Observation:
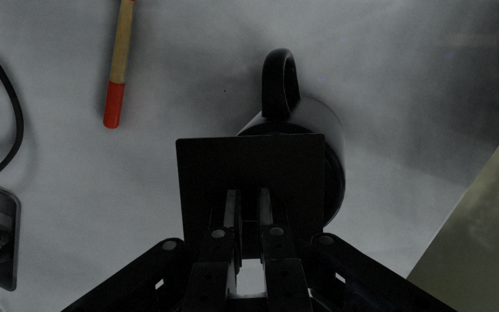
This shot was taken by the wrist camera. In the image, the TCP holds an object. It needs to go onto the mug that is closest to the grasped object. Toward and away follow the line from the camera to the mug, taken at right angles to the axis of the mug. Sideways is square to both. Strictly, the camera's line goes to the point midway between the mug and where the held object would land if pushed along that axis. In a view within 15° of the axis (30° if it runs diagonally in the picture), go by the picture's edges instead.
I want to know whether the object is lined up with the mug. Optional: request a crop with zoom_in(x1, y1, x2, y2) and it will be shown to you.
zoom_in(160, 40, 410, 290)
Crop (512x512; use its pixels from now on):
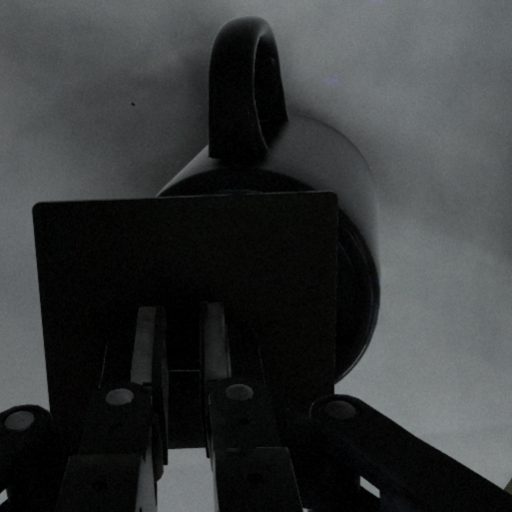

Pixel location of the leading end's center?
[189, 336]

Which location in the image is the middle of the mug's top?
[242, 298]

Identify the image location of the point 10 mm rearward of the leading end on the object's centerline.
[190, 351]

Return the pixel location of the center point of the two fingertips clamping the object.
[183, 332]

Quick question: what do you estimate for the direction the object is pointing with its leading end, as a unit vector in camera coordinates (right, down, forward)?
[-0.02, -0.25, 0.97]

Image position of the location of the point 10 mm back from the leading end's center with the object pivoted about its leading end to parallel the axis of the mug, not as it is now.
[180, 354]

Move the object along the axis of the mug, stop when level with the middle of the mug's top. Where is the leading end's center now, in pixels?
[217, 284]

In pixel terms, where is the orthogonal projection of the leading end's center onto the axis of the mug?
[219, 353]

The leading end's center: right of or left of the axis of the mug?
left

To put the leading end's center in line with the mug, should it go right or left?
right

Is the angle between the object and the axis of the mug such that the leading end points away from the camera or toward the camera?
away

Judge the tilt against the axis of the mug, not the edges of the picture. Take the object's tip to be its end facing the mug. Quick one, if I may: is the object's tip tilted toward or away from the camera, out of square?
Away
